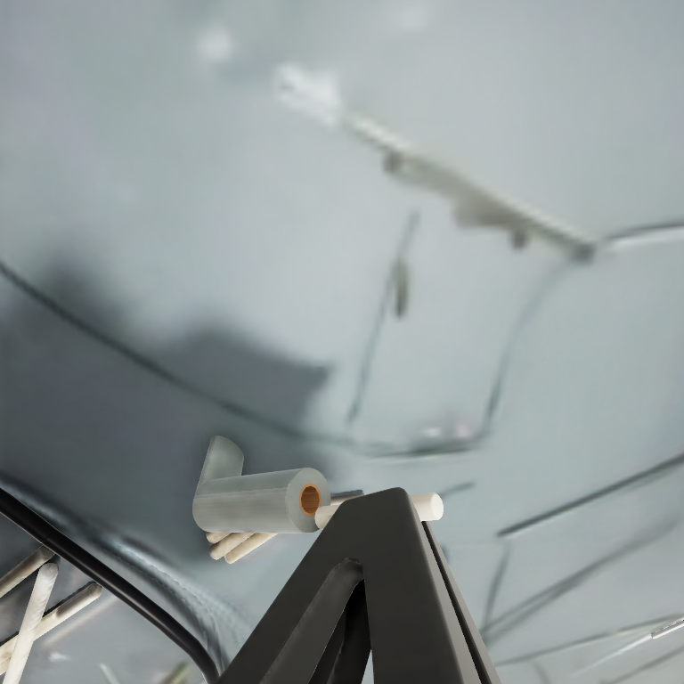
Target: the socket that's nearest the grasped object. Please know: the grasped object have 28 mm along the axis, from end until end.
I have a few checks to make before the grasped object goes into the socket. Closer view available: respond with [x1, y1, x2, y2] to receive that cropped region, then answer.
[270, 410, 450, 590]
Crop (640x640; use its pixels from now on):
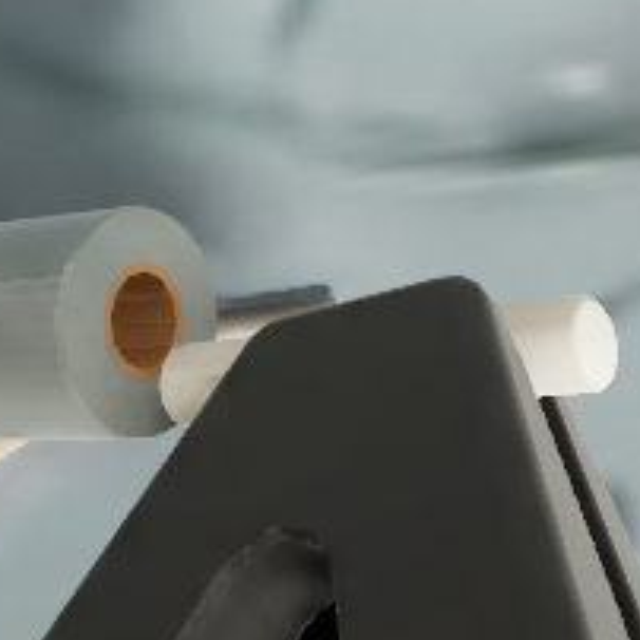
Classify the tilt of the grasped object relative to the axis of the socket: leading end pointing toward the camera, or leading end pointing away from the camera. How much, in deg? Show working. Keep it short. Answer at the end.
If it were straight, the grasped object would be seen about 46° from end-on
It's seen about 49° from end-on
Its rear end leans 49 - 46 = 3° away from the camera, so its leading end points toward the camera
Final answer: 3 degrees toward
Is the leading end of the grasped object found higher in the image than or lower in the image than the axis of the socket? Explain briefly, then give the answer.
Leading end at [179, 385], socket at [144, 319]
Gap along the axis ≈ 2.9 mm
Pushed straight in, it lands at [145, 386]
Its miss has a component of 66.6 px down in the image
Scale that way ≈ 17.38 px/mm
Offset = 66.6 / 17.38 = 3.8 mm
Final answer: lower
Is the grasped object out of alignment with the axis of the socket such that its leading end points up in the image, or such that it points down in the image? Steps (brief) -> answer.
Leading end at [179, 385]
20 mm back along its center line: [463, 355]
If it were straight, that would be at [455, 381]
The difference has a component of 25.2 px up in the image
At about 20.64 px/mm, that's 25.2 / 20.64 = 1.2 mm
Its rear end leans asin(1.2 / 20) = 3° that way, so its leading end points down in the image
Final answer: down
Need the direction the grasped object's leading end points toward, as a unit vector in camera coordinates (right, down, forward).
[-0.78, 0.31, 0.54]
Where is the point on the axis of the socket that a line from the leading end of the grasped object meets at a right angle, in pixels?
[177, 318]
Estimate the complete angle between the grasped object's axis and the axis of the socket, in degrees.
5
